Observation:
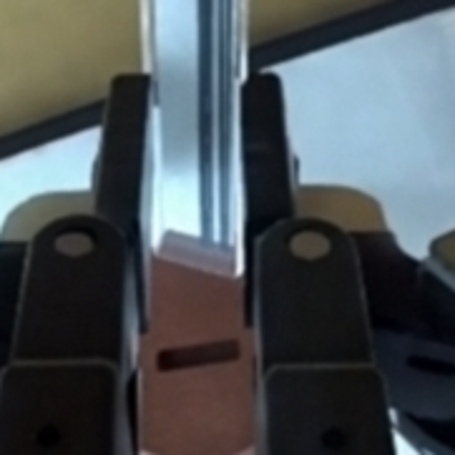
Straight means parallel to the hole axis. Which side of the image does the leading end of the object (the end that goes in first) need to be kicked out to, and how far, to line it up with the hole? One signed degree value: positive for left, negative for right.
-12.1°

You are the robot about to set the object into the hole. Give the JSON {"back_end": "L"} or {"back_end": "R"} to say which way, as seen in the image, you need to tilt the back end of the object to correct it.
{"back_end": "L"}

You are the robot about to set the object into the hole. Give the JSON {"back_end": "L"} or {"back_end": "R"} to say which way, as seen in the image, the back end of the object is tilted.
{"back_end": "R"}

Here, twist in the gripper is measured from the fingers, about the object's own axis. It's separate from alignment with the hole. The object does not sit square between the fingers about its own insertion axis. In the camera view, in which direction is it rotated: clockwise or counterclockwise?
Clockwise

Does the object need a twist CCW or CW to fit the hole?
It needs a 24.1° twist CCW.

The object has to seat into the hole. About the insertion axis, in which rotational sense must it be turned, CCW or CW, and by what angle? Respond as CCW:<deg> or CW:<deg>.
CCW:24.1

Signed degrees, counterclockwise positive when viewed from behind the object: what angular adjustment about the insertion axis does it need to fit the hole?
+24.1

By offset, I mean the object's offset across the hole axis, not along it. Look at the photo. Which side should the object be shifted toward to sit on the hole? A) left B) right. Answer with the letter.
A

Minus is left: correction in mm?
-6.4 mm

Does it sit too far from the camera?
No.

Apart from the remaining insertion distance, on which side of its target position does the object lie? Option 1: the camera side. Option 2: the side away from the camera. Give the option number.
1
